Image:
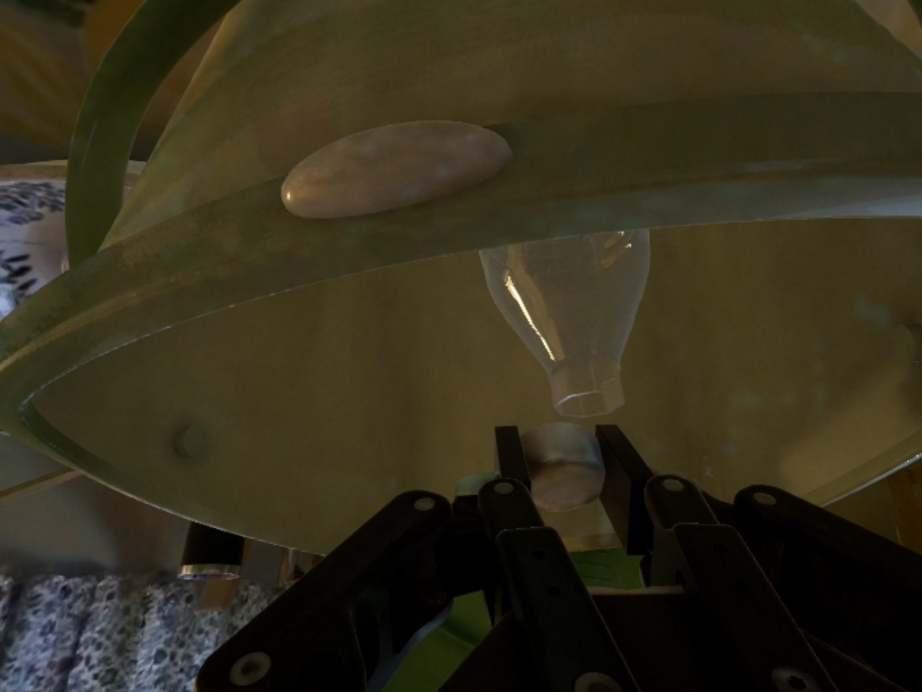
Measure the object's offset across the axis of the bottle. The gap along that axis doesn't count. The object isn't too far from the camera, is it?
Yes, it is.
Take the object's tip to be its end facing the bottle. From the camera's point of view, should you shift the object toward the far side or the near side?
The near side
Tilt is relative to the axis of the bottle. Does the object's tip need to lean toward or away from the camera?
It needs to lean toward the camera.
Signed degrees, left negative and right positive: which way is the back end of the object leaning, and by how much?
+2.8°
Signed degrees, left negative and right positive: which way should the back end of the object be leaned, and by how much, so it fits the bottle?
-2.8°
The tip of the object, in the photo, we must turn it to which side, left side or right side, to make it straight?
right
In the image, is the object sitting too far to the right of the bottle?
No
